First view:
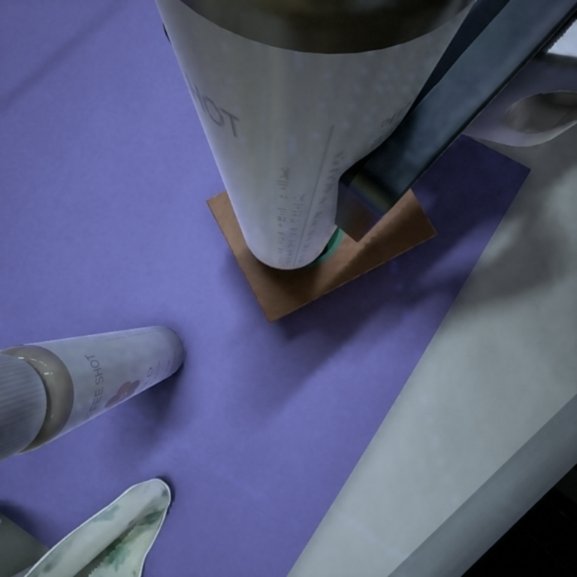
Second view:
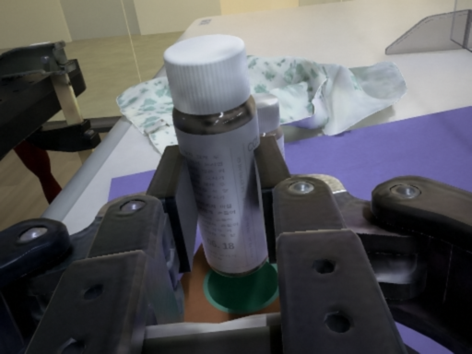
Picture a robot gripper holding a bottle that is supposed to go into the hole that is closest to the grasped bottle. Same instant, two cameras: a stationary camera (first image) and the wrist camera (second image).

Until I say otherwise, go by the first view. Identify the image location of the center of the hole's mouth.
x=298, y=222

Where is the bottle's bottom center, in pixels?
x=286, y=231

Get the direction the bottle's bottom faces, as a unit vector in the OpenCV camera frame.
[-0.04, 0.14, 0.99]

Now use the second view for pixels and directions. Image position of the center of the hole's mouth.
x=242, y=280

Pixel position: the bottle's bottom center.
x=238, y=254

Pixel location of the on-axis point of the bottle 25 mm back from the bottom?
x=229, y=203

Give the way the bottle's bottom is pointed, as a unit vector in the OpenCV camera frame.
[0.12, 0.79, 0.60]

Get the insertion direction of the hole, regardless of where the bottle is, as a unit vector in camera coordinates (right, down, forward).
[0.11, 0.85, 0.51]

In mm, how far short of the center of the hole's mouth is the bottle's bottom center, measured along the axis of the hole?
7.7 mm

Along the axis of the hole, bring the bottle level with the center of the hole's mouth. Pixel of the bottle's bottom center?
x=240, y=268

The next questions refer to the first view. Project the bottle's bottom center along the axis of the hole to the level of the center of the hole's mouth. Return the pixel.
x=287, y=238

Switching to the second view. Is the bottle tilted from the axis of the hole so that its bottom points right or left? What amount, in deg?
1° right

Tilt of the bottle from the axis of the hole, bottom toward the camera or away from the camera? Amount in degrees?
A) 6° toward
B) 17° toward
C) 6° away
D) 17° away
C

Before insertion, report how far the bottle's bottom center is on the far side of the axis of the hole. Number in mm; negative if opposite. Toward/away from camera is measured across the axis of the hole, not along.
6.3

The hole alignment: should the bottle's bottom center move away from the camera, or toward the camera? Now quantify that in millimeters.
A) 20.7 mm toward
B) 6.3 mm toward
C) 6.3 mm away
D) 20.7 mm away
B
